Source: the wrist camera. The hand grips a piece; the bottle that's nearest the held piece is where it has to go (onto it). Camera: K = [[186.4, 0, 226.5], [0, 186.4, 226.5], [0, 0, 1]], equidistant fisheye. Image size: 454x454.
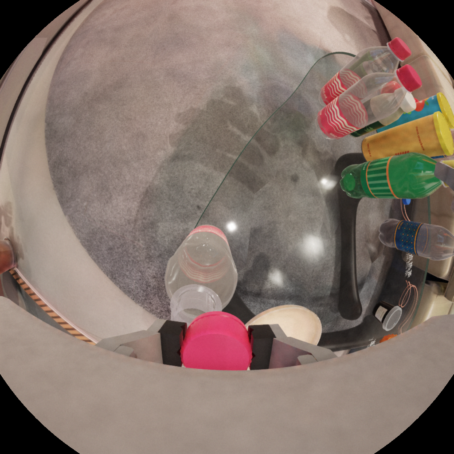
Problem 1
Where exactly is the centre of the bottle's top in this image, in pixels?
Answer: (193,324)
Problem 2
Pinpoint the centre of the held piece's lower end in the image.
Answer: (217,338)
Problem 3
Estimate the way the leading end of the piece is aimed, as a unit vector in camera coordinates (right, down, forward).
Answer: [-0.02, 0.07, 1.00]
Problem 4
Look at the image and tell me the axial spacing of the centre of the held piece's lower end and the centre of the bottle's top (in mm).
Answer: 11.0
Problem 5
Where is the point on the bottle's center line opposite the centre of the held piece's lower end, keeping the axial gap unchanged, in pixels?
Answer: (191,336)
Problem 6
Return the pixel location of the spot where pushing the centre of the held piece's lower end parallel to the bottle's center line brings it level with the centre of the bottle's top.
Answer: (216,325)
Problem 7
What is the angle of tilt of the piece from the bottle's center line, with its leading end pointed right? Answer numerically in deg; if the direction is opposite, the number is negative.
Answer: 3.7
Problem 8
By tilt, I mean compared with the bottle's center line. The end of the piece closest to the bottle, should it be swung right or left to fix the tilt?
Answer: It should be swung left.
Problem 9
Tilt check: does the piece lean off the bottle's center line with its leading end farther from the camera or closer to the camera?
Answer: farther
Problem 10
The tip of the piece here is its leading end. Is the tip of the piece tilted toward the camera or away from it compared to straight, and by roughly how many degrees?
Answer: Away from the camera, 10.8°
